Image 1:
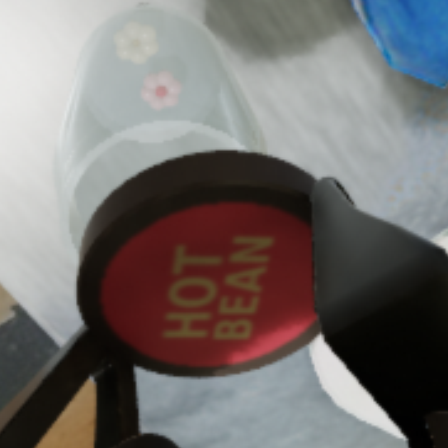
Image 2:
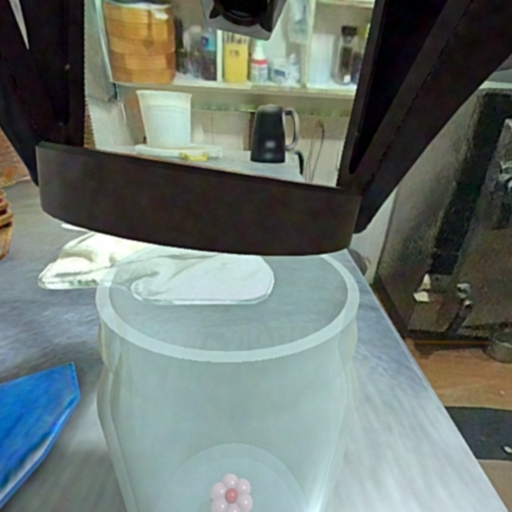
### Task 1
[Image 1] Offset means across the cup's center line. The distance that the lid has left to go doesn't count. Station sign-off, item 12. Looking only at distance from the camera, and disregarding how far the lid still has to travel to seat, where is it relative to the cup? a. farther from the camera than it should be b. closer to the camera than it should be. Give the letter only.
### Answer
a
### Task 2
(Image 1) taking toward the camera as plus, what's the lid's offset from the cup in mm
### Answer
-7 mm
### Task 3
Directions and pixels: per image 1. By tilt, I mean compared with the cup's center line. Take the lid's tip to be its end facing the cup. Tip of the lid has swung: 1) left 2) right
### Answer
2
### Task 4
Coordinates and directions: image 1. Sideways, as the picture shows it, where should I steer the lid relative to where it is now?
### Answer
Further left
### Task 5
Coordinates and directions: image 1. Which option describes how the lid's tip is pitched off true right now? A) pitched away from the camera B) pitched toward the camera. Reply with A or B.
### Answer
B
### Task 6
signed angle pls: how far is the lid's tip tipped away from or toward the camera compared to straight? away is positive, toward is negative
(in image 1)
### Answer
-10°
